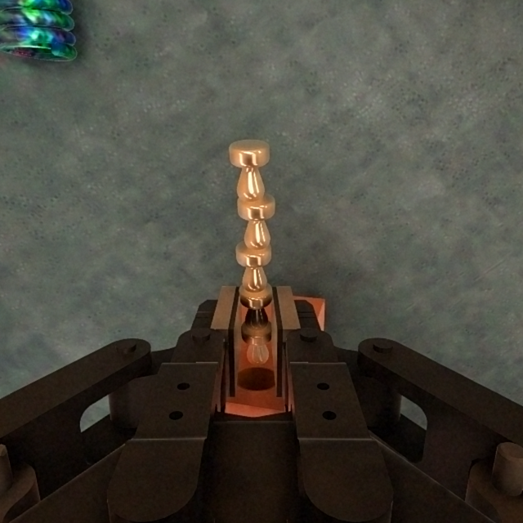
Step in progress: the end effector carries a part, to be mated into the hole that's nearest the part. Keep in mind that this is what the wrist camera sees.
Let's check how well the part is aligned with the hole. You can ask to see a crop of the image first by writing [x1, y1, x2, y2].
[180, 250, 370, 440]
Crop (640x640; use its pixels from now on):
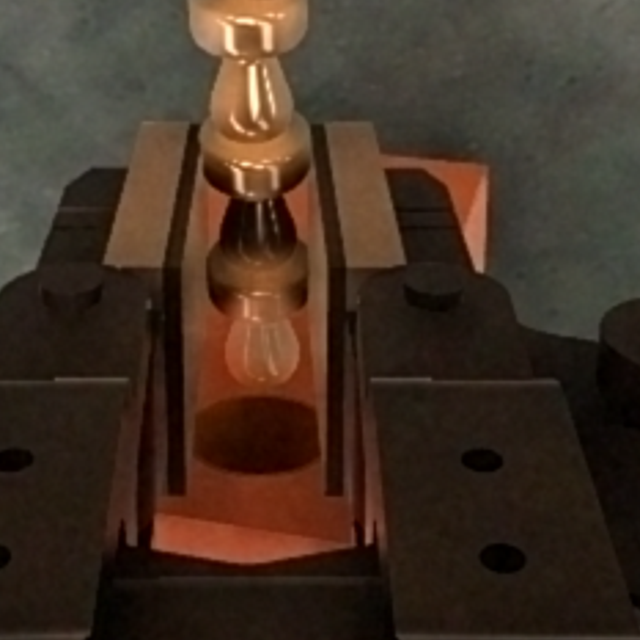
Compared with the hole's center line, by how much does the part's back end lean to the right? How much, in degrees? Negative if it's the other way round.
-1
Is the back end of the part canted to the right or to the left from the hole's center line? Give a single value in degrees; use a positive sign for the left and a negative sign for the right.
1
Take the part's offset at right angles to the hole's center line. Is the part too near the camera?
No
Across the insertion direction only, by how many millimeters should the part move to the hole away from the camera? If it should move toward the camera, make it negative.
-4 mm
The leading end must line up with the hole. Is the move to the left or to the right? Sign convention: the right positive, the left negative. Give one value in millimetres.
0
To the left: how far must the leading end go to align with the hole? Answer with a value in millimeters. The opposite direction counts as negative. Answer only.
0
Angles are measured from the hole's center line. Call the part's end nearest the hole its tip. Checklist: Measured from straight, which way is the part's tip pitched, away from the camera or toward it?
The tip is pitched 14° away from the camera.
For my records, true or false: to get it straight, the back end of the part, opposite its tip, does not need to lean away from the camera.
False
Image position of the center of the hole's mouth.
[260, 433]
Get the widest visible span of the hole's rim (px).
139 px
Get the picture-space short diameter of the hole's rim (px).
77 px
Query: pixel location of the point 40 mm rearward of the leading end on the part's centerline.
[252, 70]
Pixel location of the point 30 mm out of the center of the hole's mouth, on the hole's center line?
[258, 184]
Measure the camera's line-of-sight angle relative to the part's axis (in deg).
46°
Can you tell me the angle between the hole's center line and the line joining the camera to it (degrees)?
58°
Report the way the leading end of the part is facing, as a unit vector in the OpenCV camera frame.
[0.02, 0.85, 0.52]
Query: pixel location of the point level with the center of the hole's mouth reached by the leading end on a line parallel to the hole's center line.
[263, 416]
